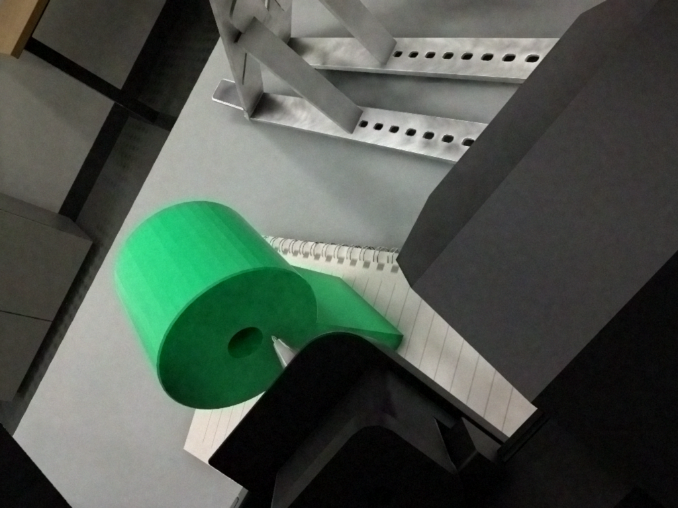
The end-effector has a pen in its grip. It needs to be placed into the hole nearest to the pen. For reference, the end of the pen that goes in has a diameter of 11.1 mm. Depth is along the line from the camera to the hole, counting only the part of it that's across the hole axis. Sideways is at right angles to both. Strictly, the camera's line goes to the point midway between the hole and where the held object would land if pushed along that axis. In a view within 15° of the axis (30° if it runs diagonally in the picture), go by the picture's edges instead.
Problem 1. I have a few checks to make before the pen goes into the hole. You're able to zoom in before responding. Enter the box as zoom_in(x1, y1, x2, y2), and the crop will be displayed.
zoom_in(210, 260, 340, 390)
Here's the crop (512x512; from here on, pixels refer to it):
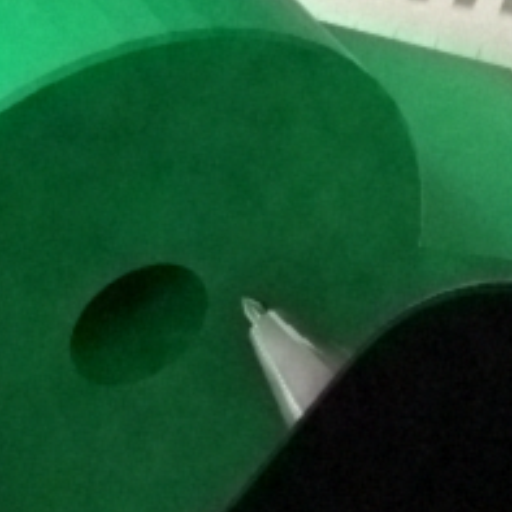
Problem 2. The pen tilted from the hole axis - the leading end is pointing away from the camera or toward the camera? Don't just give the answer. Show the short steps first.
Leading end at (244, 297)
10 mm back along its center line: (318, 385)
If it were straight, that would be at (304, 374)
The difference has a component of 22.3 px away from the camera
At about 7.93 px/mm, that's 22.3 / 7.93 = 2.8 mm
Its tail end leans asin(2.8 / 10) = 16° that way, so its leading end points toward the camera
Answer: toward
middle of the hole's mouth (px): (140, 325)
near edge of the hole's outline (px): (107, 284)
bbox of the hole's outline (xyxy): [70, 263, 207, 386]
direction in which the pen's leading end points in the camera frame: [-0.65, -0.62, 0.44]
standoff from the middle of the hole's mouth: 4.7 mm
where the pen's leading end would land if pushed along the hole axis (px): (218, 264)
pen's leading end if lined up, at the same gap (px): (164, 360)
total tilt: 16 deg
